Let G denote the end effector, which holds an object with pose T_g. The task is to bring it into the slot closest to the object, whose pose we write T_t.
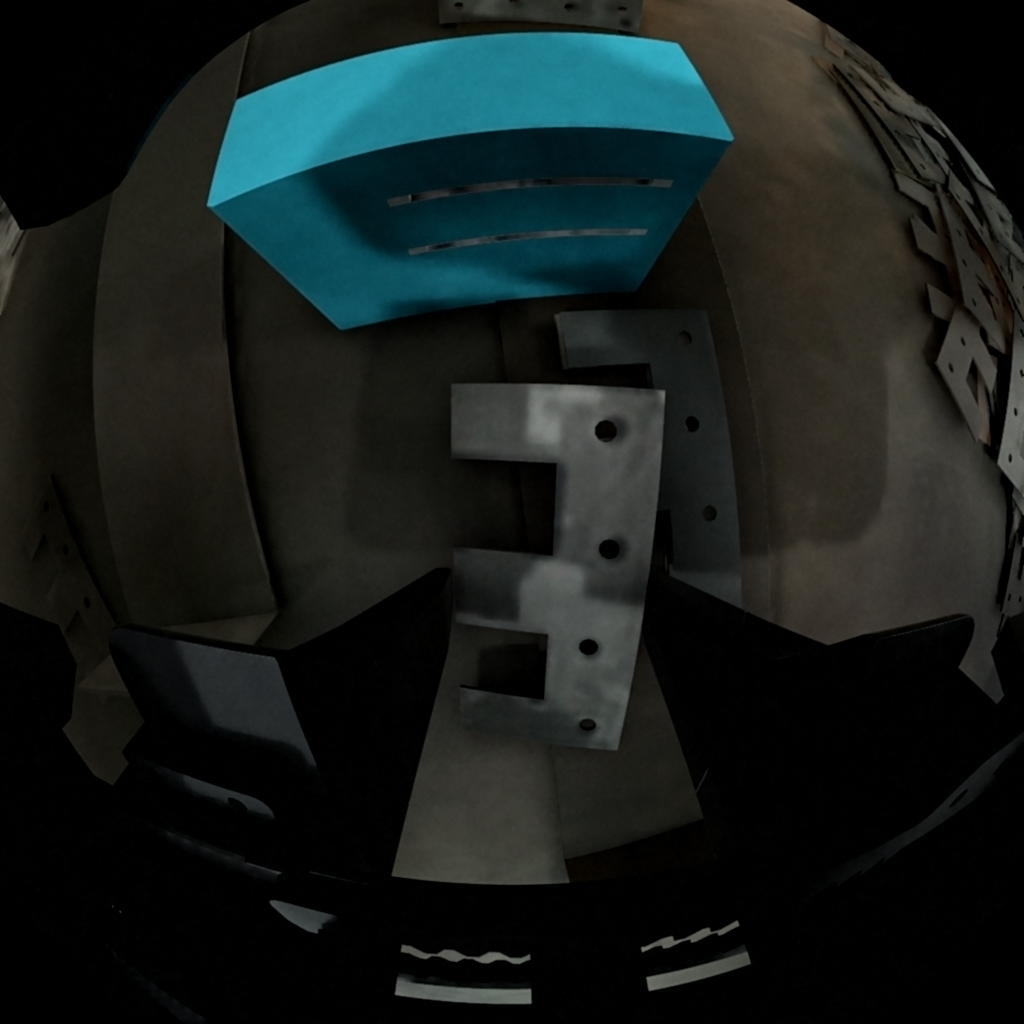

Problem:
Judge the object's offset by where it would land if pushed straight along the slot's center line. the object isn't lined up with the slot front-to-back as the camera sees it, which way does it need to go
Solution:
forward, toward the camera

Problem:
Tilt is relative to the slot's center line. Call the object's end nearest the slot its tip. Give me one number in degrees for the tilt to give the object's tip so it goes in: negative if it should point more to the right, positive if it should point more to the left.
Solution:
+9.7°

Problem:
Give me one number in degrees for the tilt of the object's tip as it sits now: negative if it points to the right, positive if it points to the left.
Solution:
-9.7°

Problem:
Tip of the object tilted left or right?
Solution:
Right

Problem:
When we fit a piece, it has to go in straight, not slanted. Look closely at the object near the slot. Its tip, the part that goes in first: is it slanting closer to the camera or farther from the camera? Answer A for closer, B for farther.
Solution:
A

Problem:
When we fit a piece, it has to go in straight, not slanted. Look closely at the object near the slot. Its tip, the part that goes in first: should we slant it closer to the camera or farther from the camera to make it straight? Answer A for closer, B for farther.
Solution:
B

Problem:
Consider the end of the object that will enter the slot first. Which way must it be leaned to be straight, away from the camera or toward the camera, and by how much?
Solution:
Away from the camera, 11.5°
